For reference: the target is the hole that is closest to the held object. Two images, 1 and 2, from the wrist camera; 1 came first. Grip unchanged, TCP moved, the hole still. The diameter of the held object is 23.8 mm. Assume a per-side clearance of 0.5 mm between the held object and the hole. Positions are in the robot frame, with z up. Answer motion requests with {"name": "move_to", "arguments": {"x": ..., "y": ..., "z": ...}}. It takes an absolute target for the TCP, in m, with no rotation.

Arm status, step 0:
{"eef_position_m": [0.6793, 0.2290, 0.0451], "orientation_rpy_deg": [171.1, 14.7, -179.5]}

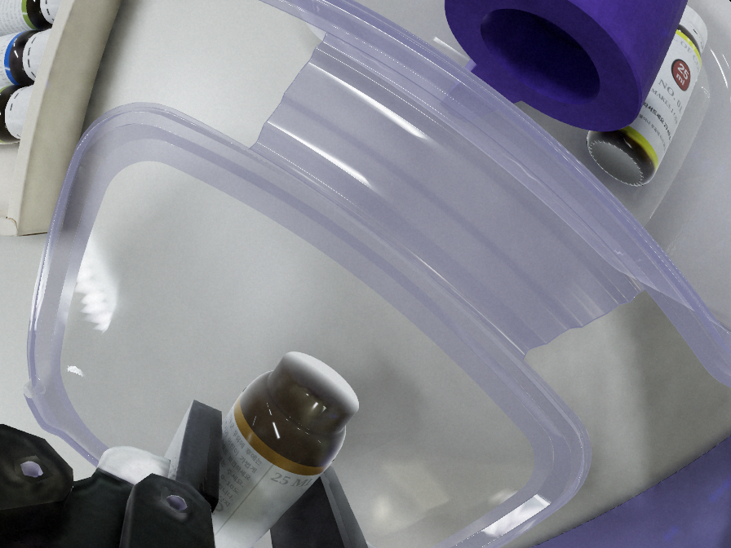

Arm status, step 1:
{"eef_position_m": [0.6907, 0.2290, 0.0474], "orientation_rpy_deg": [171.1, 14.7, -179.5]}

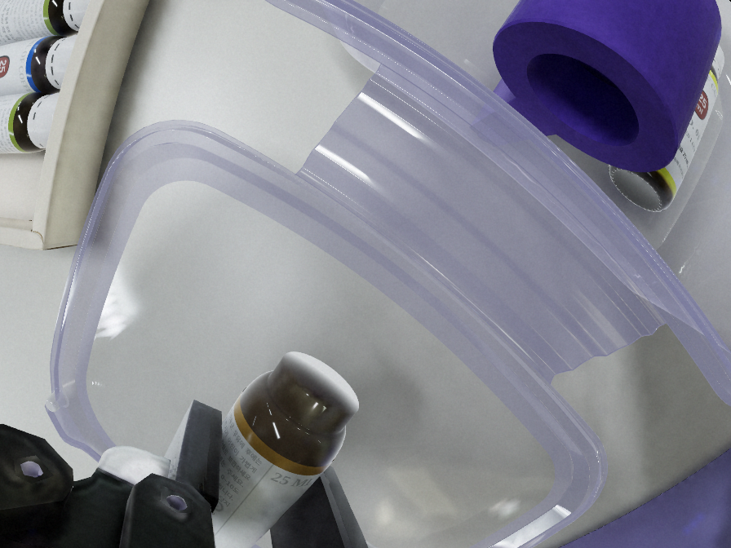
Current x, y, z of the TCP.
[0.6907, 0.2290, 0.0474]
